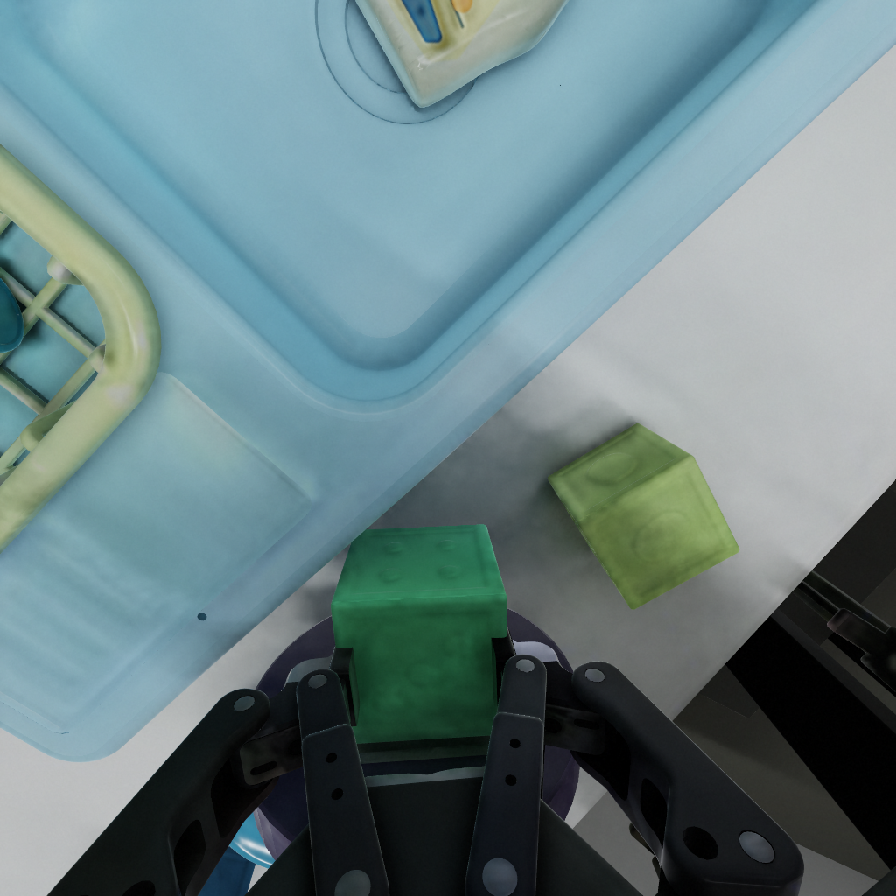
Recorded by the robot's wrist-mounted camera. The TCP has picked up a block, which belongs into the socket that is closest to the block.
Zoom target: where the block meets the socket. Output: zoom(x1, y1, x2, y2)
zoom(200, 510, 560, 870)
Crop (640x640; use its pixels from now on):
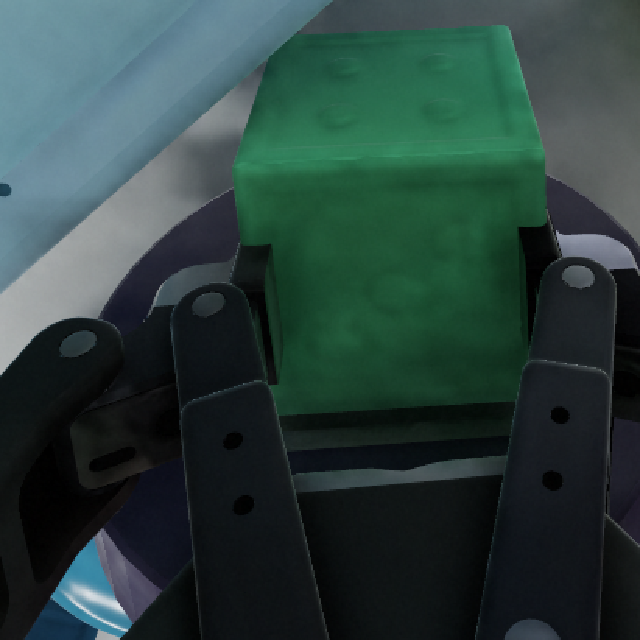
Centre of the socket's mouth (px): (381, 312)
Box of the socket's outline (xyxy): [231, 220, 523, 435]
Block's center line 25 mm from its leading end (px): (400, 208)
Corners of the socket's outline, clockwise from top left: (272, 234), (494, 220), (523, 415), (231, 435)
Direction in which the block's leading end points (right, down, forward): [0.03, 0.96, 0.26]
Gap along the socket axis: 4.6 mm
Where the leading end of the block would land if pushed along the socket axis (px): (406, 324)
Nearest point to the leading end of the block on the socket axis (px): (380, 296)

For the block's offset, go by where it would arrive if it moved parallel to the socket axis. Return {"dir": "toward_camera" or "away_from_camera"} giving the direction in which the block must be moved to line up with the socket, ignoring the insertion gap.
{"dir": "away_from_camera"}

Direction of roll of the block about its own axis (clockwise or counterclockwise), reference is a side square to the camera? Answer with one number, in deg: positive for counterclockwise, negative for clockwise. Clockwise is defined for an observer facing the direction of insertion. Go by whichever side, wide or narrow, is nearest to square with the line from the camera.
-2

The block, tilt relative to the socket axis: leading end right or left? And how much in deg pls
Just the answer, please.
1 deg left

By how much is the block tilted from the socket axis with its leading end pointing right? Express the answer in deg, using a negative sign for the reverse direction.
-1

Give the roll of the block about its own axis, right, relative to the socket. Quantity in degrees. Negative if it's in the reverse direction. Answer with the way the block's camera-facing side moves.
0

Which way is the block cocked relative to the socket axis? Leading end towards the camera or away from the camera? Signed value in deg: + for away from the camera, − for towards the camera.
-3
